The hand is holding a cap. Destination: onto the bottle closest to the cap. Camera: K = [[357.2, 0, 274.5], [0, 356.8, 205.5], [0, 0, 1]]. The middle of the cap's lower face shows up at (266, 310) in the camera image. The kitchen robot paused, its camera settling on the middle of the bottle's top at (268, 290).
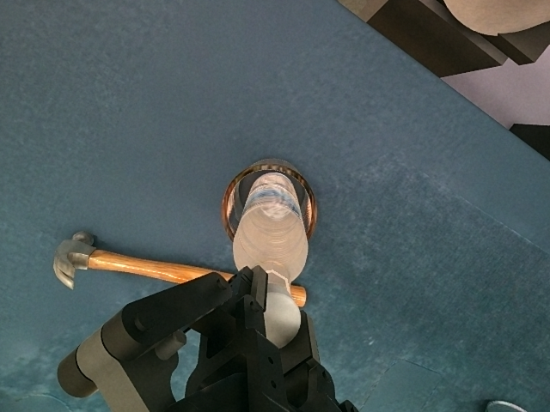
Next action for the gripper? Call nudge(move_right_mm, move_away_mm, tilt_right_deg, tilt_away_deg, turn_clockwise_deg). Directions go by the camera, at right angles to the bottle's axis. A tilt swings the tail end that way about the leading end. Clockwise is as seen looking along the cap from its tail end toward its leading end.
nudge(0.2, -6.6, -11, 8, 0)
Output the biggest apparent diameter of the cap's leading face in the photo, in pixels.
58
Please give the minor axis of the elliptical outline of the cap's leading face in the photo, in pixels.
53
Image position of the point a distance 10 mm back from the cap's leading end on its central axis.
(269, 319)
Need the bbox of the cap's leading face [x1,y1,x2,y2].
[238, 283, 294, 337]
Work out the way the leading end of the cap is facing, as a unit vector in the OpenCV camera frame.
[-0.19, -0.13, 0.97]
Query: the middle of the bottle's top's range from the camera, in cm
20.2 cm
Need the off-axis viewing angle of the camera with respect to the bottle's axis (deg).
28
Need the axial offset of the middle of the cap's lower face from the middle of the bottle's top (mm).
10
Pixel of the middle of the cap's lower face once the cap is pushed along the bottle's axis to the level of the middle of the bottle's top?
(267, 300)
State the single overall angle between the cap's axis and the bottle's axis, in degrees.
14
